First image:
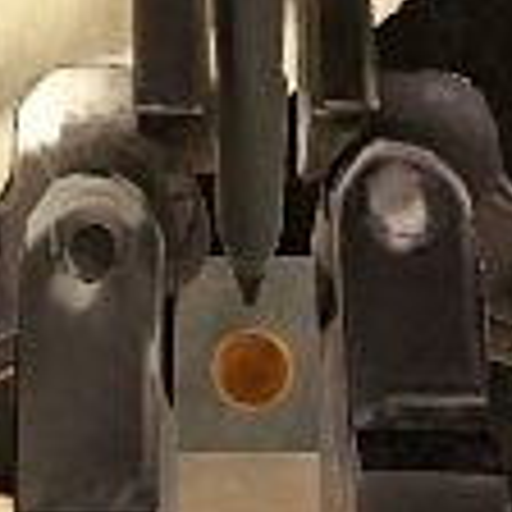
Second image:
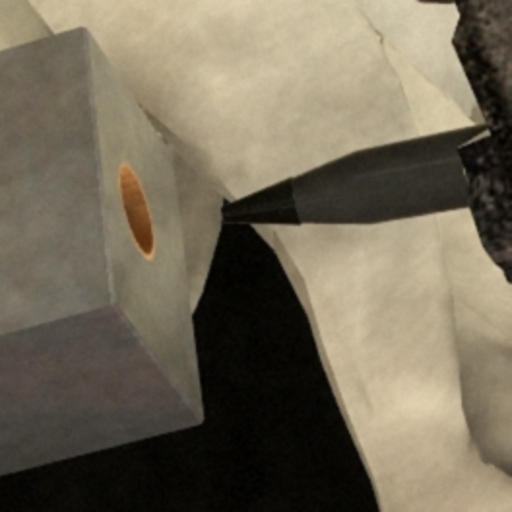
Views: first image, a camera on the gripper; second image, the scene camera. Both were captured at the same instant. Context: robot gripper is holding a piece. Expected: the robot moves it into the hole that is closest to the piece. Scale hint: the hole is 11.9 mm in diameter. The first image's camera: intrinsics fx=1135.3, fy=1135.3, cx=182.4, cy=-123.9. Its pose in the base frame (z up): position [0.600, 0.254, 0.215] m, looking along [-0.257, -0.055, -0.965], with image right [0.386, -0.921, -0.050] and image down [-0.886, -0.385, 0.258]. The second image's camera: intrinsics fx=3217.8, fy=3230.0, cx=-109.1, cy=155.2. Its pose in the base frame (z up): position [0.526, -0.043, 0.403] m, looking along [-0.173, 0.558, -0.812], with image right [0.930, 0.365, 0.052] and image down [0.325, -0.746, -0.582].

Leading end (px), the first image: (250, 301)
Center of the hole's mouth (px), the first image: (252, 368)
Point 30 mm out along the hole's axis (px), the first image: (252, 276)
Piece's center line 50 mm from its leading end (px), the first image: (248, 78)
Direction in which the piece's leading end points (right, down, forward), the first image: [0.04, 0.83, 0.56]
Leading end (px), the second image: (222, 215)
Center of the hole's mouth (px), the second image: (136, 210)
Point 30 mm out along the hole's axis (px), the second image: (353, 149)
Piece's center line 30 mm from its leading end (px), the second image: (446, 171)
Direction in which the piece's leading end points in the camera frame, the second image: [-0.96, 0.19, 0.20]
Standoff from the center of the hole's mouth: 9.7 mm
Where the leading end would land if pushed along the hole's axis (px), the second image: (154, 234)
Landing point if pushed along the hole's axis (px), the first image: (250, 329)
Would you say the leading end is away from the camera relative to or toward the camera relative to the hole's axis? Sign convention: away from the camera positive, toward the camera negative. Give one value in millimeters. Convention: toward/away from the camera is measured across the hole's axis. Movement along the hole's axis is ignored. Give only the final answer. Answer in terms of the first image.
6.7
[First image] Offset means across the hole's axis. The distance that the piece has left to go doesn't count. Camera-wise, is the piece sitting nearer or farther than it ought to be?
farther
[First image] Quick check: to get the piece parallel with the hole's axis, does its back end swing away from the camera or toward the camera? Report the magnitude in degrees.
Toward, 8°
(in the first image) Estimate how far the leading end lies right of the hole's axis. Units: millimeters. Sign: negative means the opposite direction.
-0.4
